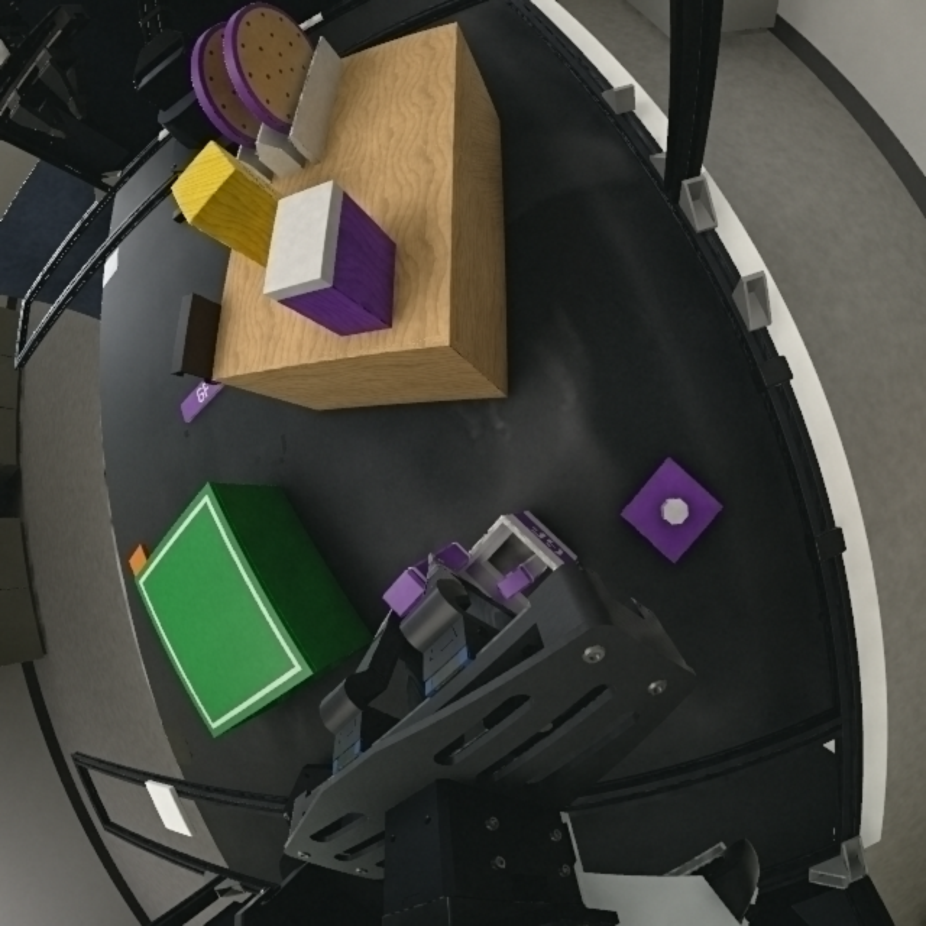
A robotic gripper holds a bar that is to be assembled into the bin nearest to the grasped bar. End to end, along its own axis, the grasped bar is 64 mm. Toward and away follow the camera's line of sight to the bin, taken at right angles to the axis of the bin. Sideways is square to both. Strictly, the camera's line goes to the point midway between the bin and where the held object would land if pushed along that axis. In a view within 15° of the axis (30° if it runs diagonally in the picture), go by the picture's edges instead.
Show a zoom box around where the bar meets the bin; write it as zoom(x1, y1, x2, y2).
zoom(320, 400, 610, 690)
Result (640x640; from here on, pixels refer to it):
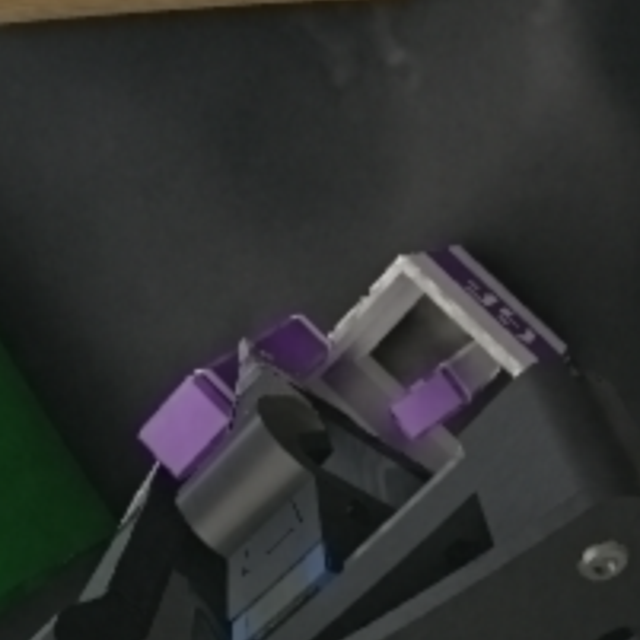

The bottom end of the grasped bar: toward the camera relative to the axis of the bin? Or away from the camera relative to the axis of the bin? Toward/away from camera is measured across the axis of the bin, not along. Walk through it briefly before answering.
Leading end at [295, 354], bin at [406, 391]
Gap along the axis ≈ 14.3 mm
Pushed straight in, it lands at [314, 347]
Its miss has a component of 60.9 px away from the camera
Scale that way ≈ 3.7 px/mm
Offset = 60.9 / 3.7 = 16.5 mm
Answer: away

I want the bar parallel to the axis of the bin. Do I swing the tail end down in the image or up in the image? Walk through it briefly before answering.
Leading end at [295, 354]
50 mm back along its center line: [214, 410]
If it were straight, that would be at [213, 386]
The difference has a component of 21.4 px down in the image
At about 4.92 px/mm, that's 21.4 / 4.92 = 4.3 mm
Its tail end leans asin(4.3 / 50) = 5° that way, so its leading end points up in the image
Answer: up
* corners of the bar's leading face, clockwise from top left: [302, 308], [340, 345], [289, 399], [252, 363]
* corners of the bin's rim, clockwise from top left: [402, 269], [529, 389], [410, 508], [291, 391]
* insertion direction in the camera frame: [0.31, 0.07, 0.95]
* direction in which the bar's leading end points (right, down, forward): [0.31, -0.03, 0.95]
